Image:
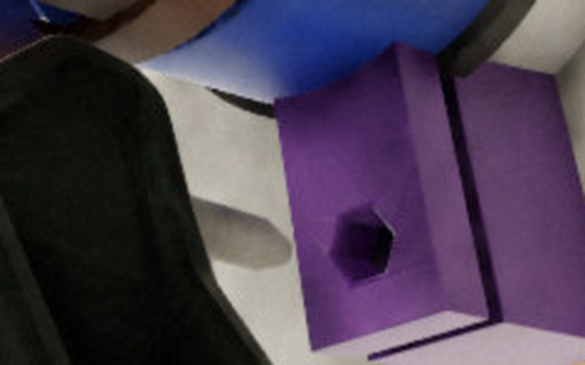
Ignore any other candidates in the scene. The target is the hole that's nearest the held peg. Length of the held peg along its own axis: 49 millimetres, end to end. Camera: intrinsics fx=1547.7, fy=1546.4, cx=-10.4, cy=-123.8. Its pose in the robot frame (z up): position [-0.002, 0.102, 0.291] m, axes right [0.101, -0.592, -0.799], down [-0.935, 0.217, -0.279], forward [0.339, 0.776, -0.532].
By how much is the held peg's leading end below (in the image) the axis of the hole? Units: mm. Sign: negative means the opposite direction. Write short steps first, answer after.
Leading end at (285, 252), hole at (360, 244)
Gap along the axis ≈ 11.1 mm
Pushed straight in, it lands at (352, 267)
Its miss has a component of 23.8 px down in the image
Scale that way ≈ 8.9 px/mm
Offset = 23.8 / 8.9 = 2.7 mm
Answer: 2.7
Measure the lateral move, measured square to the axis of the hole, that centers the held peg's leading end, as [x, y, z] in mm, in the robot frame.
[2.5, -1.1, 0.0]
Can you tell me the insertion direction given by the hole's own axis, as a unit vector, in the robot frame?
[0.00, 0.00, -1.00]
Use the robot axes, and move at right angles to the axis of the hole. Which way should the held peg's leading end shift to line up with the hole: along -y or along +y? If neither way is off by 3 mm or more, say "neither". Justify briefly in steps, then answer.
Move down in the image ≈ -2.7 mm, along [-0.98, 0.19, 0.00]
Move farther from the camera ≈ -0.6 mm, along [0.19, 0.98, 0.00]
y: -2.7 × 0.19 + -0.6 × 0.98 = -1.1 mm
Answer: neither
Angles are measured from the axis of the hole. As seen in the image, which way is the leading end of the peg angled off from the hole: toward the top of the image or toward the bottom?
bottom
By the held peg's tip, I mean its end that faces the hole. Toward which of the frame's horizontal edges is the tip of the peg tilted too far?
Toward the bottom edge
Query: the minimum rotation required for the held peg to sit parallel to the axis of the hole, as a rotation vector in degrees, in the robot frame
[7, -5, 0]
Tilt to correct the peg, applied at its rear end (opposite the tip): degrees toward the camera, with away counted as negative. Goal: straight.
8°
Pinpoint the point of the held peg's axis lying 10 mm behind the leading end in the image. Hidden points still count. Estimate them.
(213, 231)
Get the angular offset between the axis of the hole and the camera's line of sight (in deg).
42
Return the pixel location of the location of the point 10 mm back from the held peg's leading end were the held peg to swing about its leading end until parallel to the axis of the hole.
(220, 238)
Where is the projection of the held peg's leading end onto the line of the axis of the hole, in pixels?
(293, 229)
